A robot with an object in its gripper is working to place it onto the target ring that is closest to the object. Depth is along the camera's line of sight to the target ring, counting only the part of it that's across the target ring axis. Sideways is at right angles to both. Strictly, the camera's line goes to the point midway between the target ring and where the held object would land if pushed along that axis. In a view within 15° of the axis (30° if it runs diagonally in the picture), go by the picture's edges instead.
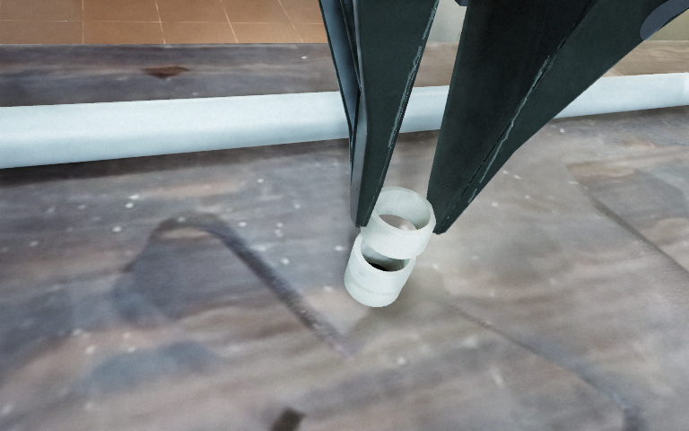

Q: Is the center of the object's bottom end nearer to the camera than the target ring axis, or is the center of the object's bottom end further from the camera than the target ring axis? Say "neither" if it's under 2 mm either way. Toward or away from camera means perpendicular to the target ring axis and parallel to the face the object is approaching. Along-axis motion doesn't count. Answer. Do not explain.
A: neither

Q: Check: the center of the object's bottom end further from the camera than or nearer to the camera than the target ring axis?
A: nearer

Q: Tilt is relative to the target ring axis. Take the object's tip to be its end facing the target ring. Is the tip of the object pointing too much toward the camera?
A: Yes

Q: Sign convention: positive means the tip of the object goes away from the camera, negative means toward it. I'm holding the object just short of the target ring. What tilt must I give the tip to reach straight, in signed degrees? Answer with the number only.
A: 3.6

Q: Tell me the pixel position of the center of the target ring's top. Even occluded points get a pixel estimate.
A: (385, 250)

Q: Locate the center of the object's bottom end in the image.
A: (393, 233)

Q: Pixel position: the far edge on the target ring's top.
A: (394, 228)

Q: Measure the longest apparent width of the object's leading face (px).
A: 68 px

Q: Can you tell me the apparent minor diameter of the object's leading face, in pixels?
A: 46 px

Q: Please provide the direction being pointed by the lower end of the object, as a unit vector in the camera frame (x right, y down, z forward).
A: [-0.18, 0.71, 0.68]

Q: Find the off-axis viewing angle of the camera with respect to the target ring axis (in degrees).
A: 40.9°

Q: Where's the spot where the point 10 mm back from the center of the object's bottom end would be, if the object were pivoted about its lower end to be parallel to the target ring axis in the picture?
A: (402, 212)

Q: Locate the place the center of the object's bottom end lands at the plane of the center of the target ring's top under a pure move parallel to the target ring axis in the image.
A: (385, 254)

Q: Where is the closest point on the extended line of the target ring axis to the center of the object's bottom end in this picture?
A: (393, 229)
